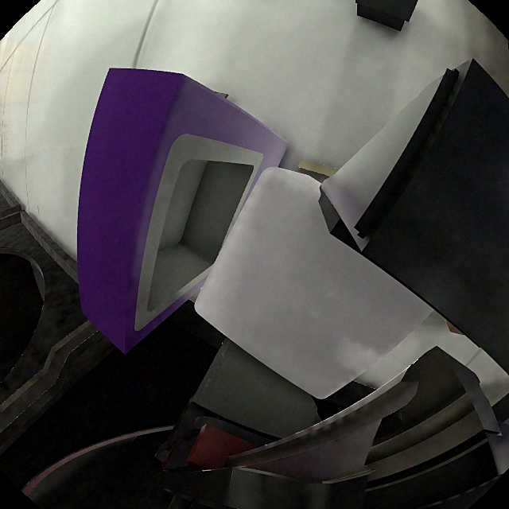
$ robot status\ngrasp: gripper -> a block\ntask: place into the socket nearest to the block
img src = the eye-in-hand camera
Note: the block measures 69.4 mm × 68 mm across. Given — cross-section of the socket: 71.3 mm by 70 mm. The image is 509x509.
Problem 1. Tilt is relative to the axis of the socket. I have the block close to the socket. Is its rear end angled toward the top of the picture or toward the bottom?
Bottom

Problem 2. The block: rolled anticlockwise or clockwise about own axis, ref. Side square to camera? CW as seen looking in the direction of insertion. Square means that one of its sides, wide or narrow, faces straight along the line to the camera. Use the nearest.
Anticlockwise

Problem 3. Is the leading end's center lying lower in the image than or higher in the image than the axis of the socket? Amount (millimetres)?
Higher, 12 mm

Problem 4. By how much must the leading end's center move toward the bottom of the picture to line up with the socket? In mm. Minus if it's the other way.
12

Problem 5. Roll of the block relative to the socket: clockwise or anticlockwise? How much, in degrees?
Anticlockwise, 0.2°

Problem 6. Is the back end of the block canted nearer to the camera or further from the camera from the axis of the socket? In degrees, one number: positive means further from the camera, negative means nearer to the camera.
-1.7

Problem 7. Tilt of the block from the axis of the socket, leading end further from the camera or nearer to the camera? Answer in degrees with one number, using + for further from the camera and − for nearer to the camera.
1.7
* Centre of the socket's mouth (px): (204, 230)
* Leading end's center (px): (254, 230)
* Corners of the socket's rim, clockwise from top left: (183, 158), (255, 165), (214, 263), (145, 315)
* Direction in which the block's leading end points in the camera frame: [-0.80, -0.58, 0.16]
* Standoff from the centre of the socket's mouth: 21 mm
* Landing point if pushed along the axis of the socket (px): (217, 211)
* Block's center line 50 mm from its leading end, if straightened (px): (343, 281)
